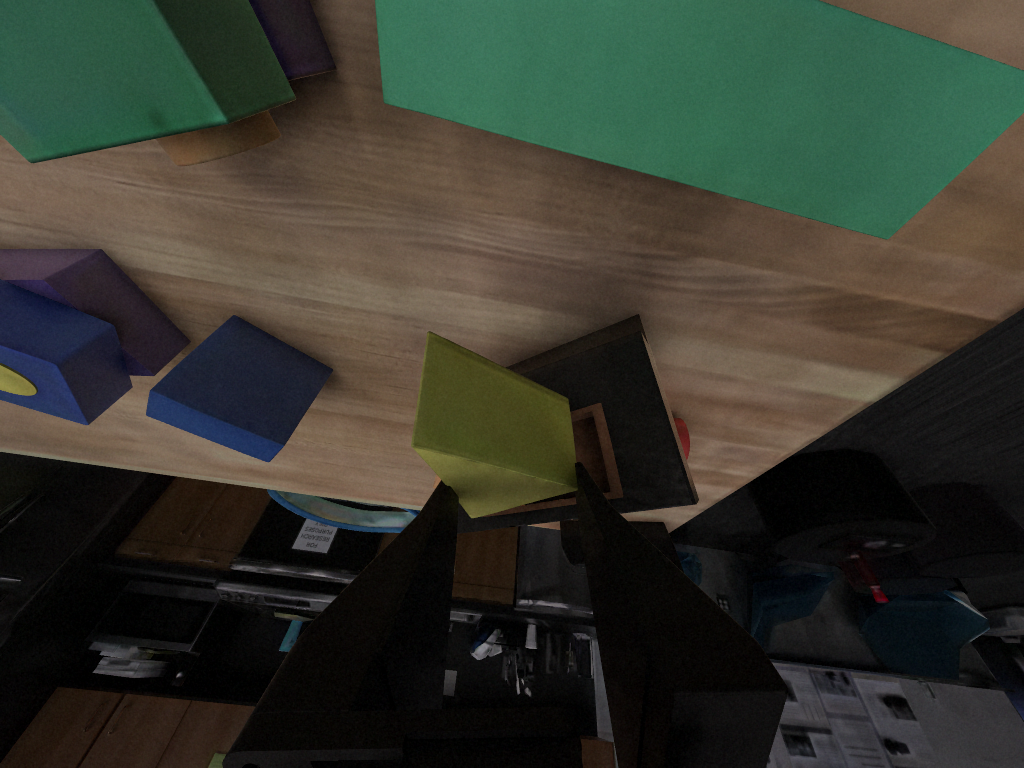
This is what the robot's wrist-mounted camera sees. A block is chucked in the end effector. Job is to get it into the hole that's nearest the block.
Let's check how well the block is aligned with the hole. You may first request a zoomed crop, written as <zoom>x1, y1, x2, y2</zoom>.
<zoom>320, 330, 680, 690</zoom>
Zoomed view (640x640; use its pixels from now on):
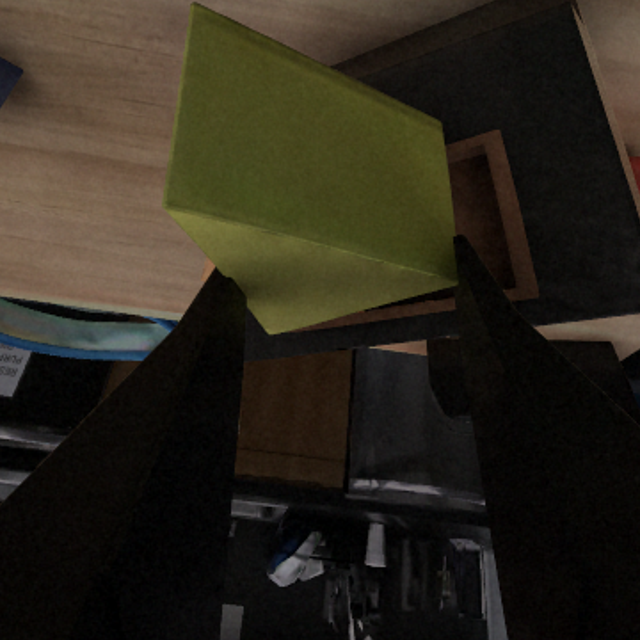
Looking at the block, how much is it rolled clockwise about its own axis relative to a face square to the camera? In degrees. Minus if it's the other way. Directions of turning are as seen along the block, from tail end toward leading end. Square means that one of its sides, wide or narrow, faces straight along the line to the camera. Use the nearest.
-24
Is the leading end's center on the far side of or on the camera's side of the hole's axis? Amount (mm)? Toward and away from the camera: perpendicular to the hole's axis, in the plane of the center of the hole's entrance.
Camera's side, 3.3 mm
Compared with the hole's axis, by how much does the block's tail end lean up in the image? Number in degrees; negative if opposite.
10
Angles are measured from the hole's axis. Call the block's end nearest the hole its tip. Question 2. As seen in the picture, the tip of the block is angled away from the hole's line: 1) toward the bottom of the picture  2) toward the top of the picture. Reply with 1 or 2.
1
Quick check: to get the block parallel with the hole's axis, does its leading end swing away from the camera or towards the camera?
Away
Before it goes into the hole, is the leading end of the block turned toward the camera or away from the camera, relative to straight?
toward
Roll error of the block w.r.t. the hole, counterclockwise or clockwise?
Counterclockwise
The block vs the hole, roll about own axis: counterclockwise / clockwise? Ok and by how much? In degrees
Counterclockwise, 3 degrees
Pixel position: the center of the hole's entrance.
(386, 237)
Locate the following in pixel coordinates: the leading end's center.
(352, 237)
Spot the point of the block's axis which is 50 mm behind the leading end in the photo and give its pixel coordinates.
(188, 195)
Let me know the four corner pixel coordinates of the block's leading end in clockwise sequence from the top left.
(275, 208), (445, 123), (468, 283), (272, 336)
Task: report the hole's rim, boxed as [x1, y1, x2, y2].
[284, 144, 519, 321]
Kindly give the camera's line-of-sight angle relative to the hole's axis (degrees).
27 degrees
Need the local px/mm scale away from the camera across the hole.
2.8
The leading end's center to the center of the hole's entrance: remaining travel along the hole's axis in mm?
27.7 mm
